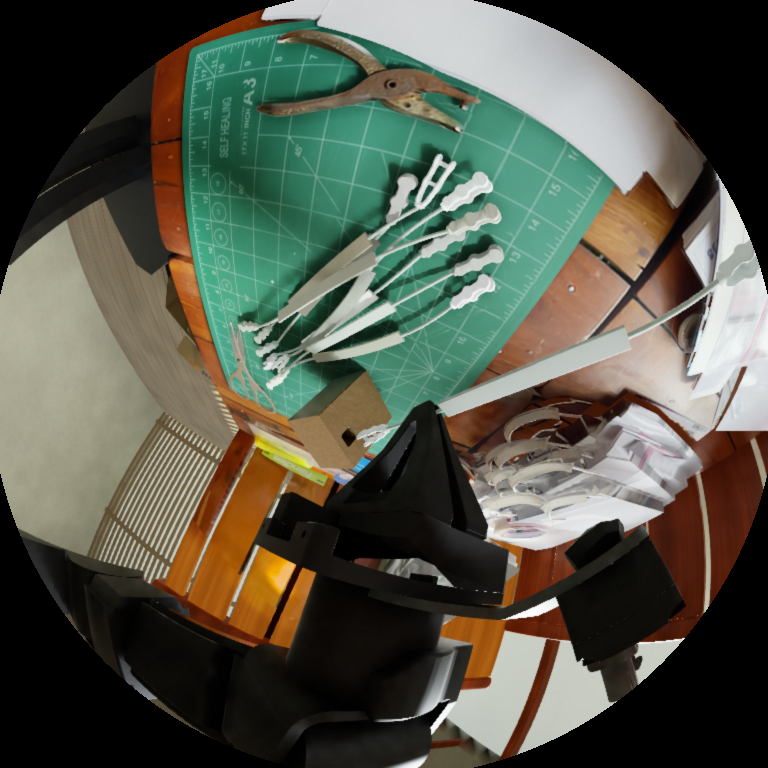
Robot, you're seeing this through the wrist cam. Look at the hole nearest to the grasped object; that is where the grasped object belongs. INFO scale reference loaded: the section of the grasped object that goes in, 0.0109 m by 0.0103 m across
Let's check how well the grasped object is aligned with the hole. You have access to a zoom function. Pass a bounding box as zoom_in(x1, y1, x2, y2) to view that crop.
zoom_in(310, 380, 420, 490)
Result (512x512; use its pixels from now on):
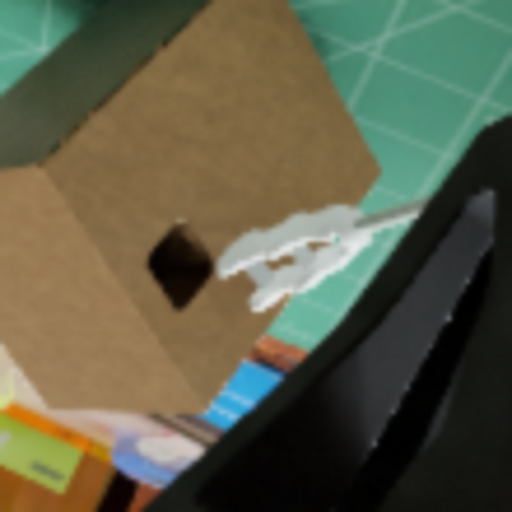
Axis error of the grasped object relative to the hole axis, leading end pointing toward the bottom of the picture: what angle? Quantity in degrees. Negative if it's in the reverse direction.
9
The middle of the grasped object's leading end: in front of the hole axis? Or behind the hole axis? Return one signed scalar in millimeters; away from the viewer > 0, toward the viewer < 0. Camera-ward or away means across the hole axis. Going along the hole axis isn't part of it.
-8.9
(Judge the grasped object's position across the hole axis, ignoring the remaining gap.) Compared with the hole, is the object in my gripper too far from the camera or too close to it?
It's too close to the camera.
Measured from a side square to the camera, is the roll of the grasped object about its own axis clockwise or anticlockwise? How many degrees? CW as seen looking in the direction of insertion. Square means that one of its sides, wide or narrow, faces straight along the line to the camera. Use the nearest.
anticlockwise, 24°
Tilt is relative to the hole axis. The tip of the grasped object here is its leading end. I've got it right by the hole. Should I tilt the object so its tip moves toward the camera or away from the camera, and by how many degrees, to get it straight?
Tip toward the camera, 15°
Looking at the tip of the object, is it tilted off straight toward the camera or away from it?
Away
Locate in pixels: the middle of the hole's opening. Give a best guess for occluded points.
(181, 264)
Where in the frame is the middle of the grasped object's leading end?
(244, 274)
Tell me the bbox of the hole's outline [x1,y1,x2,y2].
[143, 214, 217, 315]
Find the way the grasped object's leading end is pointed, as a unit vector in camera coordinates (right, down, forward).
[-0.56, 0.35, 0.75]
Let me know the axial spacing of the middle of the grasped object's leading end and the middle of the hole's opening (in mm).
23.9 mm
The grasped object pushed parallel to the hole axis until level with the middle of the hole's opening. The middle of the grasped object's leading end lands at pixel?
(146, 282)
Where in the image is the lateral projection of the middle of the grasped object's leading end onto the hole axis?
(279, 255)
